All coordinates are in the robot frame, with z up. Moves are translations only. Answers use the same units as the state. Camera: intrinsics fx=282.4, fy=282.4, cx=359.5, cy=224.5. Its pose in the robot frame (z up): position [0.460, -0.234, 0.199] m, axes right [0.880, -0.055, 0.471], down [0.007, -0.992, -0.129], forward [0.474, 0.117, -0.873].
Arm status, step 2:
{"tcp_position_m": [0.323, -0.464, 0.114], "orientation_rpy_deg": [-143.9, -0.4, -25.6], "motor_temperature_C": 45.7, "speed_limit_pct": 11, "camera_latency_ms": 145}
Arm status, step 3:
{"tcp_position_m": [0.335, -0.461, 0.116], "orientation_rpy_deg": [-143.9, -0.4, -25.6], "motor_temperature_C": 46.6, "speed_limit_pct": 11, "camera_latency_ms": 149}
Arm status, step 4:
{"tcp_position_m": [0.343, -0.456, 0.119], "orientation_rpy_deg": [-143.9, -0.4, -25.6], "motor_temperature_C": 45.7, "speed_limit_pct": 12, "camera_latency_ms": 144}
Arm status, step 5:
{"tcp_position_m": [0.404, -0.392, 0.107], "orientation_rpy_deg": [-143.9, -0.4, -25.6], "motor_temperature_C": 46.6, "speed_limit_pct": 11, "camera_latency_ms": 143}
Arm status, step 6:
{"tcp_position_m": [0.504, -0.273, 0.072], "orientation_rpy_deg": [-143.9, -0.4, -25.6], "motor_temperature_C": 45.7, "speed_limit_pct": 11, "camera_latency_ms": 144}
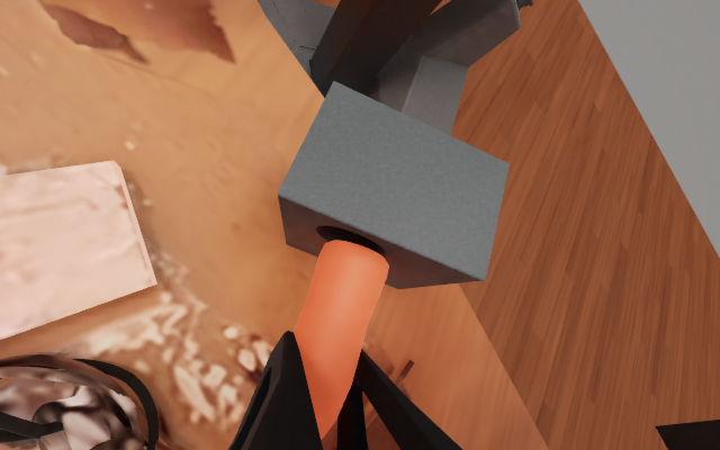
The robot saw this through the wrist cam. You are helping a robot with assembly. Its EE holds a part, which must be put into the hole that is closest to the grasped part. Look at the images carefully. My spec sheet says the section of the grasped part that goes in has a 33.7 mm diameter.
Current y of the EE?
-0.273

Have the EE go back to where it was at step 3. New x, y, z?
[0.335, -0.461, 0.116]

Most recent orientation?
[-143.9, -0.4, -25.6]
